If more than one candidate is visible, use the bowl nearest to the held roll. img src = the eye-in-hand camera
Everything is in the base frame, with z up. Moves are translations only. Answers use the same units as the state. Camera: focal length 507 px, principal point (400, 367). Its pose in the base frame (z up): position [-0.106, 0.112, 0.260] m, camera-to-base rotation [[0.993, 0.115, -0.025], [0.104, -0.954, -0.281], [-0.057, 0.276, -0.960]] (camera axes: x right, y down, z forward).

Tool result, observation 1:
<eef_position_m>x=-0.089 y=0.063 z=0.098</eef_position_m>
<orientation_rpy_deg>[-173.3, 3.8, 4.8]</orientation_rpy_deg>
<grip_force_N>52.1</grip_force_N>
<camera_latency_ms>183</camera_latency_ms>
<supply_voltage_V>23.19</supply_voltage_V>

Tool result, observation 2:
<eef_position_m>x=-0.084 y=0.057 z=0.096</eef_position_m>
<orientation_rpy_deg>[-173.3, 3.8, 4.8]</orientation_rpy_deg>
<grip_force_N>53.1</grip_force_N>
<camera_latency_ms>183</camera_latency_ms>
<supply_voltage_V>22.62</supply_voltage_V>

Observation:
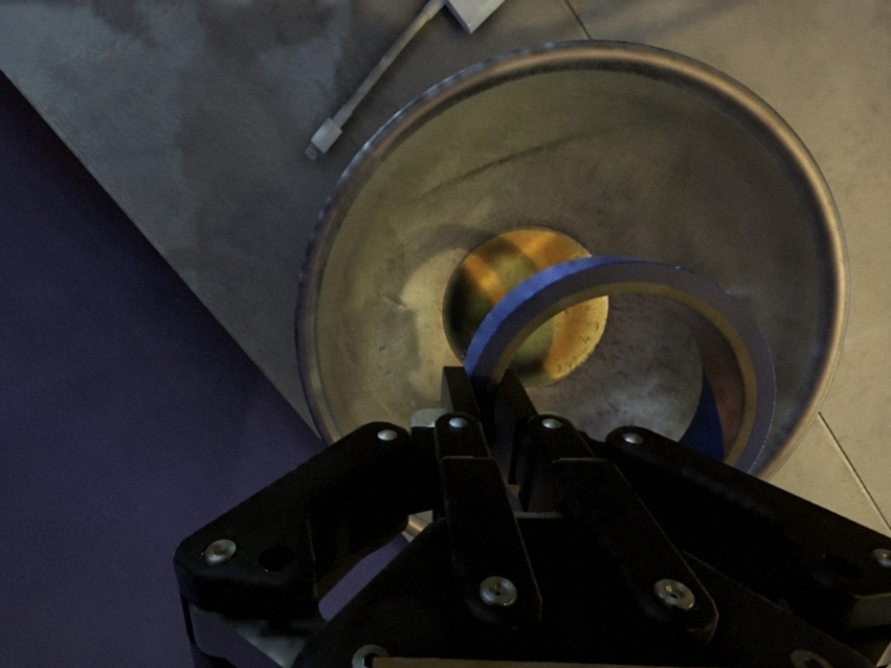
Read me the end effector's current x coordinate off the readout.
-0.084

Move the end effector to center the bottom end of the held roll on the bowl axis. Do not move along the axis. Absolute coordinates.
x=-0.095 y=0.070 z=0.096

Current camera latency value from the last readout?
183 ms

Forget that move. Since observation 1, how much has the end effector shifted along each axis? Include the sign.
x=0.005 y=-0.006 z=-0.002
